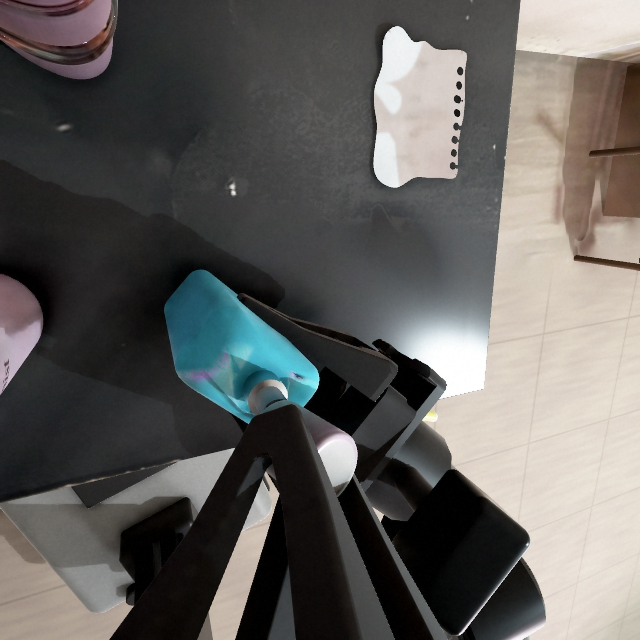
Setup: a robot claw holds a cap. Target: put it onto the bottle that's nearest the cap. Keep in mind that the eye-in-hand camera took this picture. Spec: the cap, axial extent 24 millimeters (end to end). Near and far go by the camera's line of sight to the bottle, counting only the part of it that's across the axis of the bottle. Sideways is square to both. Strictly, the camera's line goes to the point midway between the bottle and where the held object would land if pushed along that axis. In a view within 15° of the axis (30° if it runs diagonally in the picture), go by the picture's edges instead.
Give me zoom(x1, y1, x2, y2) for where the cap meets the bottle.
zoom(190, 370, 350, 530)
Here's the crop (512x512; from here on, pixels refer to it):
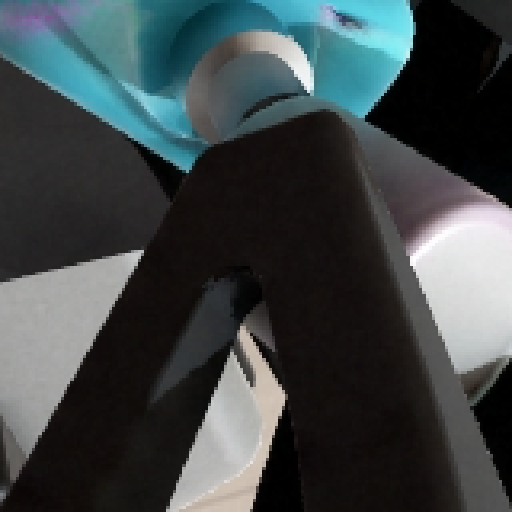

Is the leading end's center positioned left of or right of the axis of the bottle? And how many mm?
left, 3.0 mm

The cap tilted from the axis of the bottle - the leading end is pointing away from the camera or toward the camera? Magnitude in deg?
toward, 9°

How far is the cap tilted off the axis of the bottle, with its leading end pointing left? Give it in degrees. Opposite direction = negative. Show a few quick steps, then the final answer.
Leading end at (280, 202)
20 mm back along its center line: (417, 300)
If it were straight, that would be at (349, 323)
The difference has a component of 70.7 px right
At about 12.24 px/mm, that's 70.7 / 12.24 = 5.8 mm
Its rear end leans asin(5.8 / 20) = 17° that way, so its leading end points left
So: 17

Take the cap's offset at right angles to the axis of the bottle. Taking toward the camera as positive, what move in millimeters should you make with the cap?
1.8 mm

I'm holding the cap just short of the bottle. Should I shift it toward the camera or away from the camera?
I should shift it toward the camera.
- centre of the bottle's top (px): (280, 139)
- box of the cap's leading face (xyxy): [184, 96, 367, 306]
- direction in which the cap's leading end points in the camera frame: [-0.65, -0.22, 0.73]
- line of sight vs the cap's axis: 45°
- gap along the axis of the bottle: 6.6 mm
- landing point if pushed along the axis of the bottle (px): (262, 169)
